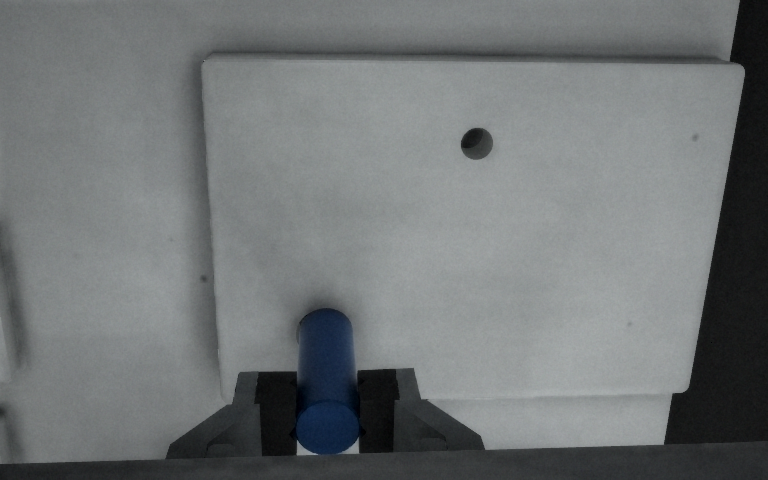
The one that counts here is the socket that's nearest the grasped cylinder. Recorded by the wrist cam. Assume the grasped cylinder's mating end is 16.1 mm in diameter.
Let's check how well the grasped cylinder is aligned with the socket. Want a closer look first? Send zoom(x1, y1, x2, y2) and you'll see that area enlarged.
zoom(220, 260, 410, 450)
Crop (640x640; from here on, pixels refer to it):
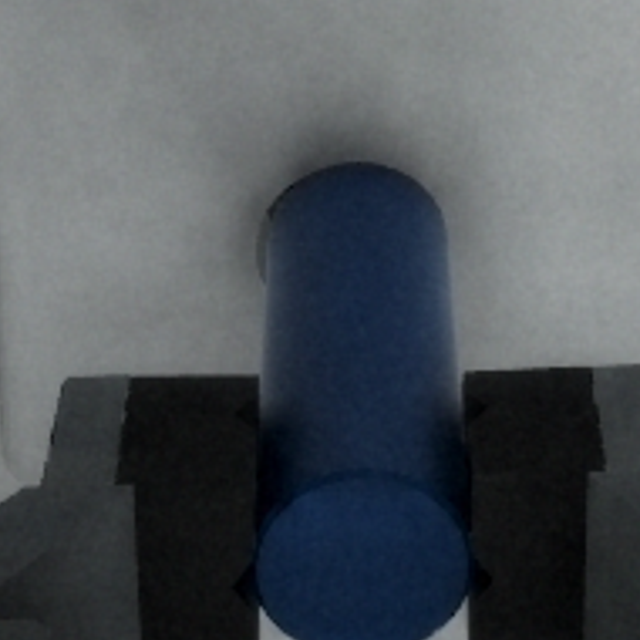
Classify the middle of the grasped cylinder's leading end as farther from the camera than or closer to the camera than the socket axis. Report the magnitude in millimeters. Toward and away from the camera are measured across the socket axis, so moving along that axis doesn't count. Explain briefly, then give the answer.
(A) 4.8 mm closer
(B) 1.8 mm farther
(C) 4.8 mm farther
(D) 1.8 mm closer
Leading end at (357, 240), socket at (350, 251)
Gap along the axis ≈ 1.4 mm
Pushed straight in, it lands at (357, 233)
Its miss has a component of 17.8 px closer to the camera
Scale that way ≈ 9.97 px/mm
Offset = 17.8 / 9.97 = 1.8 mm
So: D
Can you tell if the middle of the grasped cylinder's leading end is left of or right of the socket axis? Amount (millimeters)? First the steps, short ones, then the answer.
Leading end at (357, 240), socket at (350, 251)
Gap along the axis ≈ 1.4 mm
Pushed straight in, it lands at (357, 233)
Its miss has a component of 7.0 px right
Scale that way ≈ 11.12 px/mm
Offset = 7.0 / 11.12 = 0.6 mm
So: 0.6 mm right
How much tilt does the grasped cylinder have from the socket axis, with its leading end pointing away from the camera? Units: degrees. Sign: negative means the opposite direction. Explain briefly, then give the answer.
If it were straight, the grasped cylinder would be seen about 27° from end-on
It's seen about 27° from end-on
Its tail end leans 27 - 27 = 0°
So: 0
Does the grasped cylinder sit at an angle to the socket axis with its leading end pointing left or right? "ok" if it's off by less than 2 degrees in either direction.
ok
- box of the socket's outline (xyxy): [257, 167, 443, 334]
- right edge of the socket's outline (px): (444, 250)
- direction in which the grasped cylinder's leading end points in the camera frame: [-0.07, -0.35, 0.93]
